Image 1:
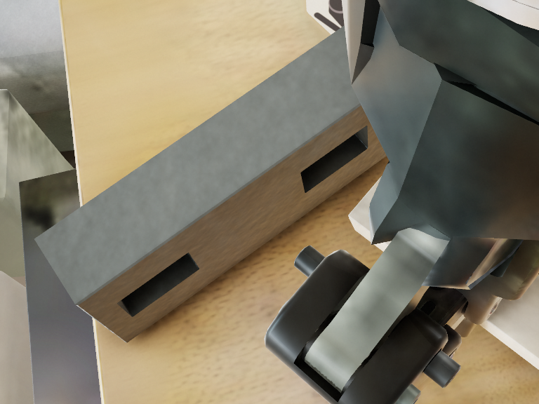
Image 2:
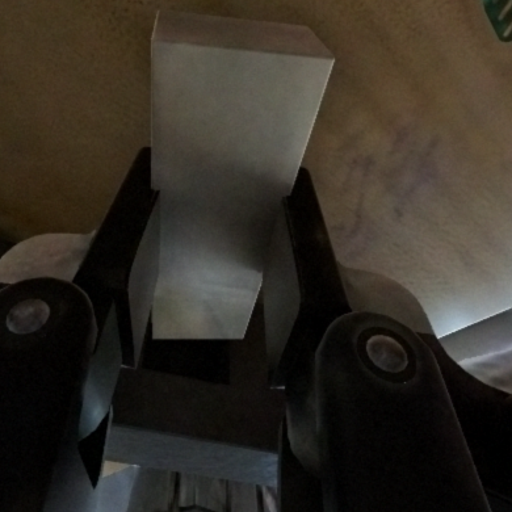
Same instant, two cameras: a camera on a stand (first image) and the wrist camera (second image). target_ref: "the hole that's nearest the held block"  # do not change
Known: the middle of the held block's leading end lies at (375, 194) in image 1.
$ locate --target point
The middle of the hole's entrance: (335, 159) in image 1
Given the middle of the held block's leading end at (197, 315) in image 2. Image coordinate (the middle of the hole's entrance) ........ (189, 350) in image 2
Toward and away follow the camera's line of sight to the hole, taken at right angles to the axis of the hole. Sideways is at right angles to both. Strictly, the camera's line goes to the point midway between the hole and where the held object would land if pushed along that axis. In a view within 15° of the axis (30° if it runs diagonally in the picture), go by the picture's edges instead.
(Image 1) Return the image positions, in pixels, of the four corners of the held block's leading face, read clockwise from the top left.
(396, 157), (401, 174), (354, 229), (347, 215)

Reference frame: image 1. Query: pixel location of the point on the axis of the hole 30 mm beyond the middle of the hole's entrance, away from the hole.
(393, 226)

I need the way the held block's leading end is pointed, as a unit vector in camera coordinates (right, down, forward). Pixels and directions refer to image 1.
[-0.72, -0.56, 0.41]

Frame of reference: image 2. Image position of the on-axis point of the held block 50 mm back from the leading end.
(219, 170)

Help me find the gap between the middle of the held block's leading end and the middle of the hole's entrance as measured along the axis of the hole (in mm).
18 mm

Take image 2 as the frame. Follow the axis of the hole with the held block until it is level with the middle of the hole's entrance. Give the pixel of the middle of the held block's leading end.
(181, 348)

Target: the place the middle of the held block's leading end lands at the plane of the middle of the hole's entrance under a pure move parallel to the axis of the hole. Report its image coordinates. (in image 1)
(341, 155)

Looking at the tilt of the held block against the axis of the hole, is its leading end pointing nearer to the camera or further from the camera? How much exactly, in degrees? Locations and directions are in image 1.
further, 1°

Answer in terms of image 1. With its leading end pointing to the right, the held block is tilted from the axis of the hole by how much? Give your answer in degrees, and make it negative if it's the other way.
-12

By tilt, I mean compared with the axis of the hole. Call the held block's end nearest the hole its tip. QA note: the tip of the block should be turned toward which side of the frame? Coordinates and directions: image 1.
Right

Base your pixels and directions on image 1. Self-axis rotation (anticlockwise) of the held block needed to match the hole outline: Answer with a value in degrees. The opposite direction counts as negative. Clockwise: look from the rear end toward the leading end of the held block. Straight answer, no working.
-7
